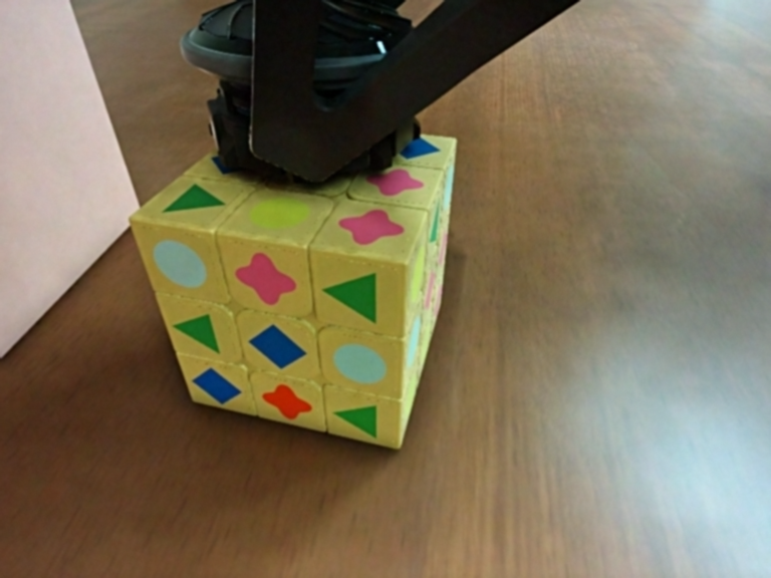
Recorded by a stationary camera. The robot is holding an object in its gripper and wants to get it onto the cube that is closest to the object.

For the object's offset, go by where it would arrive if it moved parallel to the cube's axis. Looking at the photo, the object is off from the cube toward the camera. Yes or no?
No

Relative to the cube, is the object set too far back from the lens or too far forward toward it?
Too far back from the lens, 14 mm.

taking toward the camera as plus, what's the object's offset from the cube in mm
-14 mm

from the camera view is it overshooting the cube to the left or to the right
to the right
